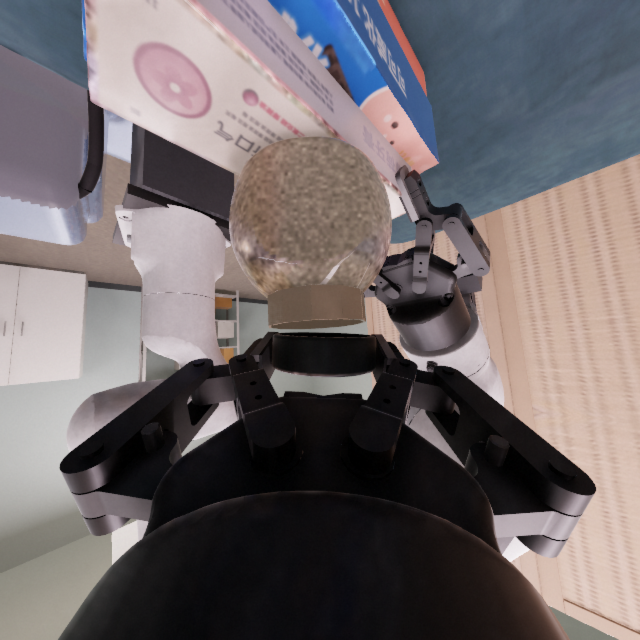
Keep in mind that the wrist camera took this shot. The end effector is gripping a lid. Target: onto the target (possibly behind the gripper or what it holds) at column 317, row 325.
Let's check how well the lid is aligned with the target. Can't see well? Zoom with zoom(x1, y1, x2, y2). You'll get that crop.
zoom(220, 250, 410, 440)
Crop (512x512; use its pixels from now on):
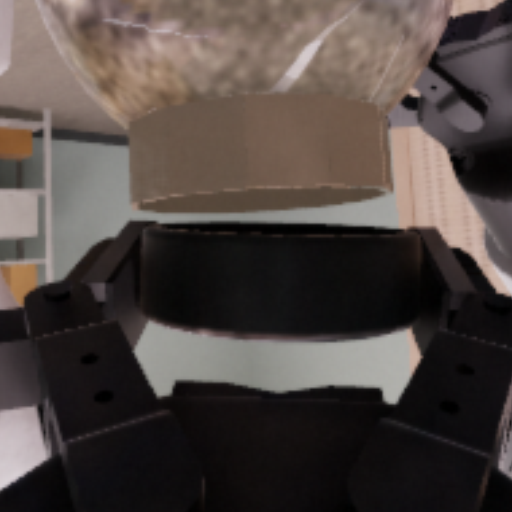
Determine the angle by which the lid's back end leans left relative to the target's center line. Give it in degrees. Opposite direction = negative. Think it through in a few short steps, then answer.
Leading end at (281, 227)
20 mm back along its center line: (279, 310)
If it were straight, that would be at (286, 311)
The difference has a component of 6.5 px left
At about 4.19 px/mm, that's 6.5 / 4.19 = 1.6 mm
Its back end leans asin(1.6 / 20) = 5° that way, so its leading end points right
So: 5
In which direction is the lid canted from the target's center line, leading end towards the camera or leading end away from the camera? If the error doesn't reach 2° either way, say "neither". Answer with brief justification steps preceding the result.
If it were straight, the lid would be seen about 87° from end-on
It's seen about 93° from end-on
Its back end leans 93 - 87 = 6° away from the camera, so its leading end points towards the camera
So: Towards
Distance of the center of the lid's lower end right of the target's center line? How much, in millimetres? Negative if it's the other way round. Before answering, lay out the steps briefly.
Leading end at (281, 227), target at (261, 202)
Gap along the axis ≈ 5.3 mm
Pushed straight on, it lands at (279, 205)
Its miss has a component of 17.7 px right
Scale that way ≈ 4.28 px/mm
Offset = 17.7 / 4.28 = 4.1 mm
So: 4.1
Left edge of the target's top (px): (131, 209)
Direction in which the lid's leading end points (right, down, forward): [0.02, -1.00, 0.02]
